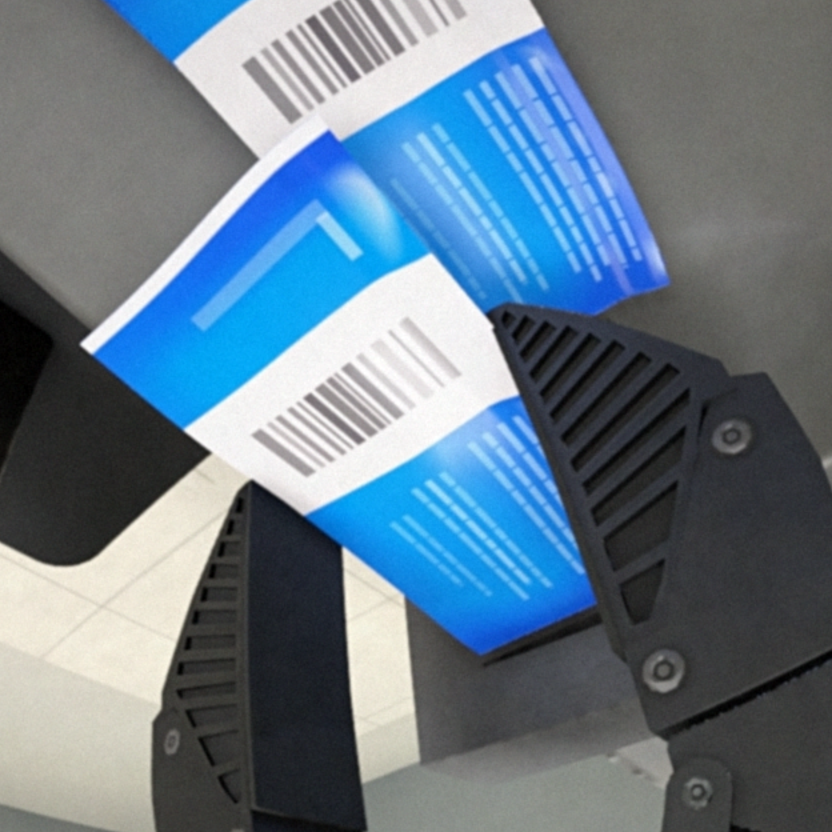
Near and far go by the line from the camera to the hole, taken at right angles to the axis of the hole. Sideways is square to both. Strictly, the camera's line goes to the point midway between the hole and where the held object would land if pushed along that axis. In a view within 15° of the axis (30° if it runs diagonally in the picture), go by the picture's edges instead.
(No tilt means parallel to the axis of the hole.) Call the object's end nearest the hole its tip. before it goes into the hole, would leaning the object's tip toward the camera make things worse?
yes
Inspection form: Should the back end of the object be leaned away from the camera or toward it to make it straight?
The back end should be leaned 6.8° toward the camera.
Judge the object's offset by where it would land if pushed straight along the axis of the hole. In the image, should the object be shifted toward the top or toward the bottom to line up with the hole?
Toward the bottom
